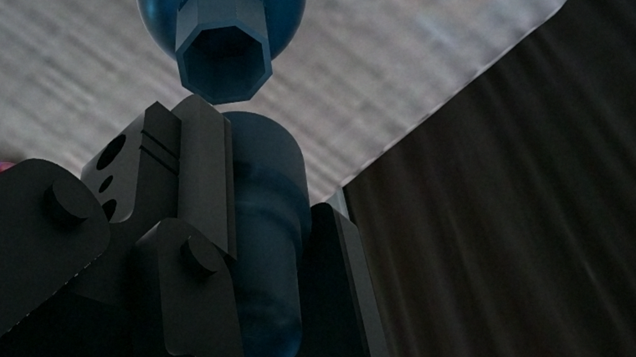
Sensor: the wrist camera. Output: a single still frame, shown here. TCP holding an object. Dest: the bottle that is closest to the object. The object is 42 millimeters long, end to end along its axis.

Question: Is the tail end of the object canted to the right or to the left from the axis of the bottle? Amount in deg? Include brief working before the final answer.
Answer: Leading end at (237, 169)
30 mm back along its center line: (241, 288)
If it were straight, that would be at (243, 283)
The difference has a component of 2.2 px to the left
At about 6.78 px/mm, that's 2.2 / 6.78 = 0.3 mm
Its tail end leans asin(0.3 / 30) = 1° that way, so its leading end points to the right
Answer: 1° left
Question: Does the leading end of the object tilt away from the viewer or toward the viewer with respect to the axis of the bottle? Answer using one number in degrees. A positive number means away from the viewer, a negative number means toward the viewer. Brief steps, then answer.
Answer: Leading end at (237, 169)
30 mm back along its center line: (241, 288)
If it were straight, that would be at (243, 283)
The difference has a component of 4.8 px away from the viewer
At about 5.11 px/mm, that's 4.8 / 5.11 = 0.9 mm
Its tail end leans asin(0.9 / 30) = 2° that way, so its leading end points toward the viewer
Answer: -2
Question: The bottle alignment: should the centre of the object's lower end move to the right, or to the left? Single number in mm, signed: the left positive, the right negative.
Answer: 1.2
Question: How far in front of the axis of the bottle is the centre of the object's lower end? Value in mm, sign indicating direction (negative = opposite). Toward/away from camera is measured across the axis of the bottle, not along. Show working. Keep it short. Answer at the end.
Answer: Leading end at (237, 169), bottle at (224, 63)
Gap along the axis ≈ 22.7 mm
Pushed straight on, it lands at (233, 104)
Its miss has a component of 41.6 px away from the viewer
Scale that way ≈ 4.55 px/mm
Offset = 41.6 / 4.55 = 9.1 mm
Answer: -9.1
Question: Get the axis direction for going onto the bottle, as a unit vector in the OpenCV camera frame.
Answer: [-0.06, -0.56, 0.83]
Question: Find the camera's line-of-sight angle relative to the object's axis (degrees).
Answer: 36
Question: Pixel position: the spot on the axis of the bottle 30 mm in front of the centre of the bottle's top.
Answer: (228, 148)
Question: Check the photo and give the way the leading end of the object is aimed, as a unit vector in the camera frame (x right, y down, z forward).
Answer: [-0.05, -0.58, 0.81]
